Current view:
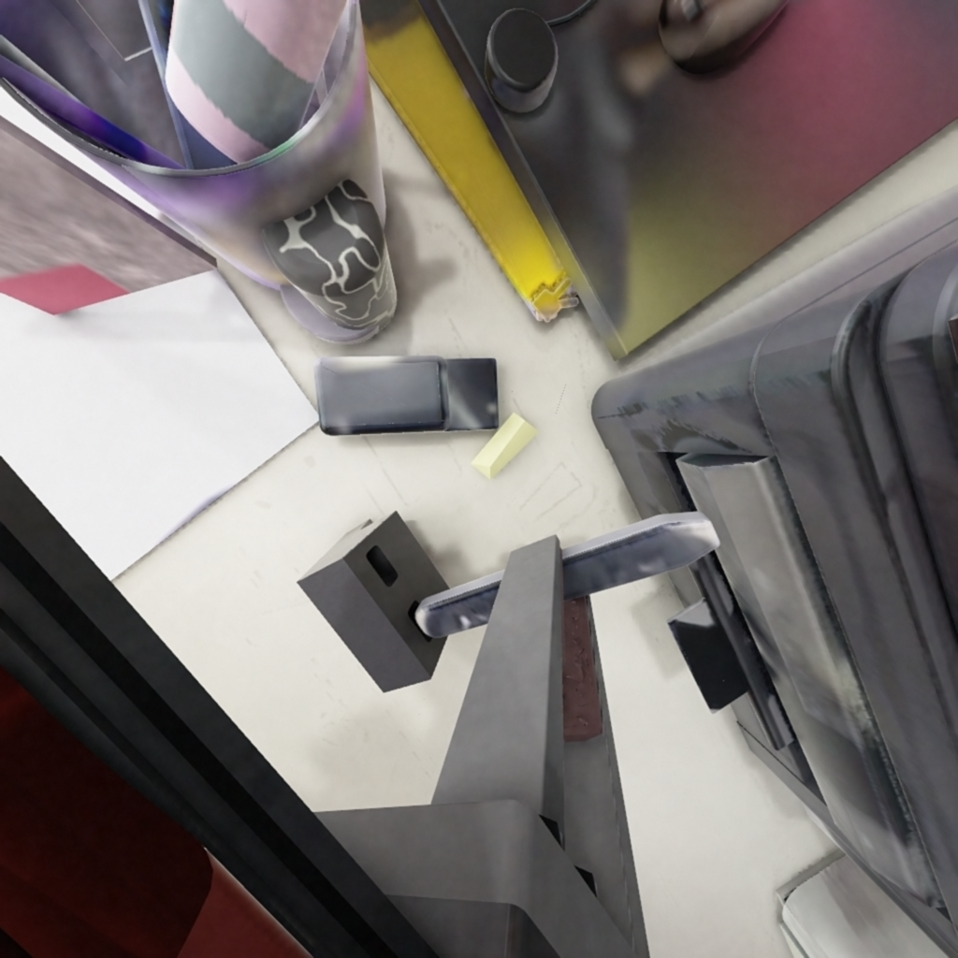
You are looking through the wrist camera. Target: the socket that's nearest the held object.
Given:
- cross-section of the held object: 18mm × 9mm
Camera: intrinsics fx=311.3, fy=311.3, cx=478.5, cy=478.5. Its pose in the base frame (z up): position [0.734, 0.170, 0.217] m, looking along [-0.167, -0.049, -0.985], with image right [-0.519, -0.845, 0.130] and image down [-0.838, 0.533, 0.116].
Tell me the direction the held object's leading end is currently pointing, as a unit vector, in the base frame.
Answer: [0.02, 0.91, -0.42]

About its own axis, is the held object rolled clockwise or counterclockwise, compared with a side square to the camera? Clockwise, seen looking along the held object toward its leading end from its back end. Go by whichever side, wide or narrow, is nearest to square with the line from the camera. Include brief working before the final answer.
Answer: Across its leading end, its midline runs from (415, 610) to (428, 630)
Square to the camera, that would run from (419, 607) to (425, 634)
So it's rolled about 33° counterclockwise
So: Counterclockwise

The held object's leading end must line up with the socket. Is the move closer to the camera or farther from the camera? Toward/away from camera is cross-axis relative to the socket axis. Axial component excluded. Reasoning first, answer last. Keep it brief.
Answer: Leading end at (422, 620), socket at (422, 621)
Gap along the axis ≈ 2.6 mm
Pushed straight in, it lands at (418, 622)
Its miss has a component of 4.4 px closer to the camera
Scale that way ≈ 1.38 px/mm
Offset = 4.4 / 1.38 = 3.2 mm
So: Farther

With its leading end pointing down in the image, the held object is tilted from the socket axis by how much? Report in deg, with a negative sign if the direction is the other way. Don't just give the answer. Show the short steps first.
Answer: Leading end at (422, 620)
50 mm back along its center line: (514, 591)
If it were straight, that would be at (513, 586)
The difference has a component of 4.4 px down in the image
At about 2.56 px/mm, that's 4.4 / 2.56 = 1.7 mm
Its back end leans asin(1.7 / 50) = 2° that way, so its leading end points up in the image
So: -2

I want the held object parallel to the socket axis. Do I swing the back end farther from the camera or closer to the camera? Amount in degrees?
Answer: Farther, 1°

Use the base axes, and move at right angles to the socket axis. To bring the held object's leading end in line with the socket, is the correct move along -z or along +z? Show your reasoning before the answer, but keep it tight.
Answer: Move down in the image ≈ 0.0 mm, along [-0.85, 0.21, 0.48]
Move farther from the camera ≈ 3.2 mm, along [-0.52, -0.34, -0.78]
z: 0.0 × 0.48 + 3.2 × -0.78 = -2.5 mm
So: -z

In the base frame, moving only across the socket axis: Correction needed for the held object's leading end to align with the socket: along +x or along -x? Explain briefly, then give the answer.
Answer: Move down in the image ≈ 0.0 mm, along [-0.85, 0.21, 0.48]
Move farther from the camera ≈ 3.2 mm, along [-0.52, -0.34, -0.78]
x: 0.0 × -0.85 + 3.2 × -0.52 = -1.7 mm
So: -x

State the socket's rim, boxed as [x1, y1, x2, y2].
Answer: [406, 598, 436, 644]

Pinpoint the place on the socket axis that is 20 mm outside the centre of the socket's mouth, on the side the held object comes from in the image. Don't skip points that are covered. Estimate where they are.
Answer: (455, 608)

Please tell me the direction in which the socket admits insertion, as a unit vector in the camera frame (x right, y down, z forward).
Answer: [-0.83, 0.44, 0.35]

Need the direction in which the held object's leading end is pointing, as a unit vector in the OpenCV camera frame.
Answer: [-0.83, 0.41, 0.37]
